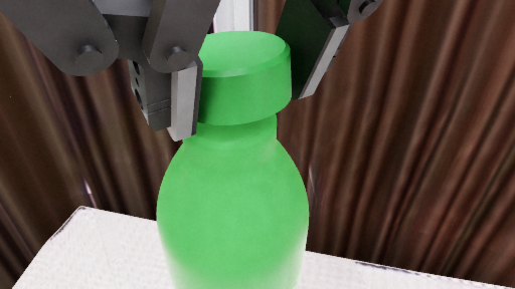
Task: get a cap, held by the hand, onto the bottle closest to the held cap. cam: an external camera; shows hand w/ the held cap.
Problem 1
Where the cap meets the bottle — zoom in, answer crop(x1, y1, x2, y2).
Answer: crop(150, 0, 340, 190)
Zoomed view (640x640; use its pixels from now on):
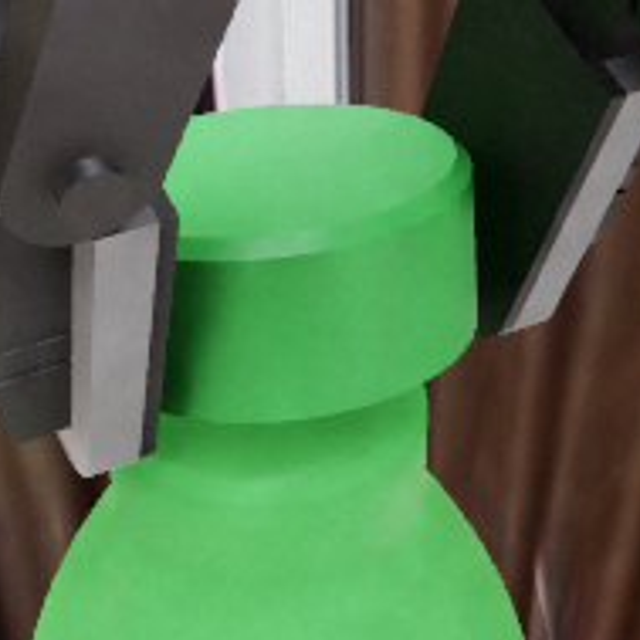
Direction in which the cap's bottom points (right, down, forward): [0.07, 0.84, 0.54]
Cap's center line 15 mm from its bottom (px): [268, 187]
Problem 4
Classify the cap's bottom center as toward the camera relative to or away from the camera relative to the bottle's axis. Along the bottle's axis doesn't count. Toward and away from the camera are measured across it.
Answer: Away
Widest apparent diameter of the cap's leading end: 388 px
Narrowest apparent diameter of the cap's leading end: 170 px
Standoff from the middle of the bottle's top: 4 mm
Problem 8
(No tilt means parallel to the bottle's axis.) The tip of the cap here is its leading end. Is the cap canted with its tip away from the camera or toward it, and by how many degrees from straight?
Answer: Tip toward the camera, 8.5°
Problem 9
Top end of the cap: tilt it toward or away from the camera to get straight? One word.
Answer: toward
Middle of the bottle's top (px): [264, 384]
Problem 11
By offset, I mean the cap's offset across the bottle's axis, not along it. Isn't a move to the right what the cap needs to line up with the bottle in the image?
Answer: No
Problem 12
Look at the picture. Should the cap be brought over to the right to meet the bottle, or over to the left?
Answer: left
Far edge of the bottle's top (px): [262, 295]
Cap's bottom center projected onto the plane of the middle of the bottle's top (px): [285, 360]
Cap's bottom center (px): [284, 325]
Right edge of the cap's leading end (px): [475, 306]
